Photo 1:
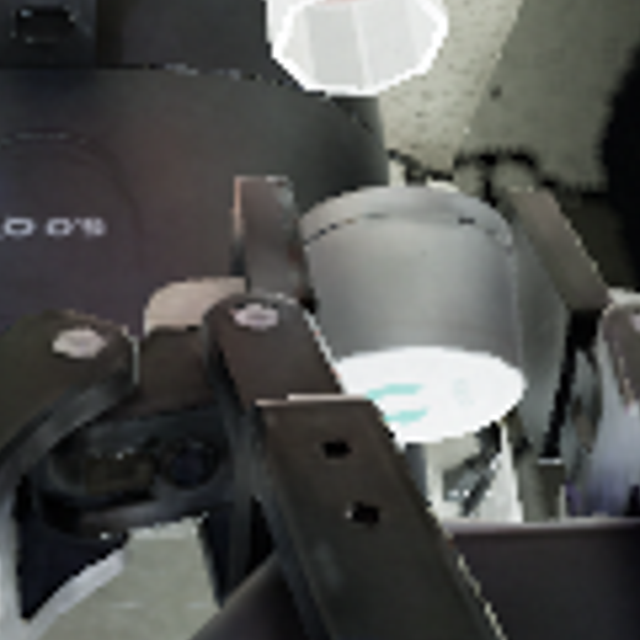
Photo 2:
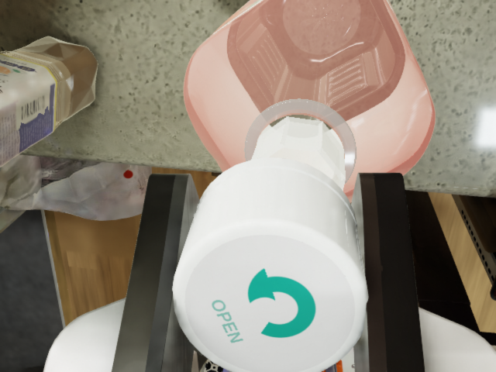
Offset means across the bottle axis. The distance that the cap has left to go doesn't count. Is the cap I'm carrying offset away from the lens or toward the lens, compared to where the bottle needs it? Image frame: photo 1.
It's offset away from the lens.
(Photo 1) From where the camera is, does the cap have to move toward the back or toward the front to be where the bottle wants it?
front
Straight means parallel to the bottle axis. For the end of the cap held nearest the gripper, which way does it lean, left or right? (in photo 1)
left
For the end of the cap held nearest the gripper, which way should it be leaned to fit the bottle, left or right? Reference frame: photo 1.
right
